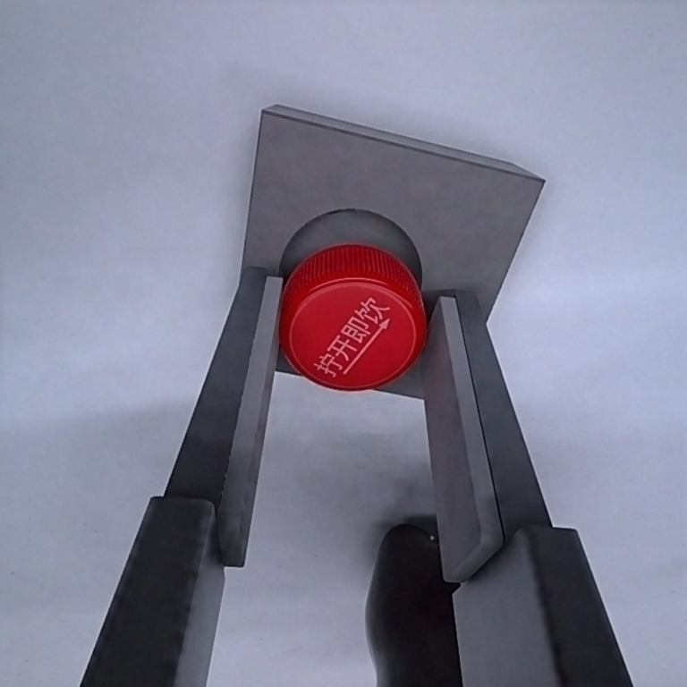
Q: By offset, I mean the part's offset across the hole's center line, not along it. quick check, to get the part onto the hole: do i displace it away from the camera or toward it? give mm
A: toward the camera, 4.4 mm
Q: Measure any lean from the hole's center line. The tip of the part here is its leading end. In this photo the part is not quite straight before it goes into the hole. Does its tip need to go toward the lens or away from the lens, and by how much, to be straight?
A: Away from the lens, 7°
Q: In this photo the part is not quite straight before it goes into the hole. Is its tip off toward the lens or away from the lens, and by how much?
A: Toward the lens, 7°
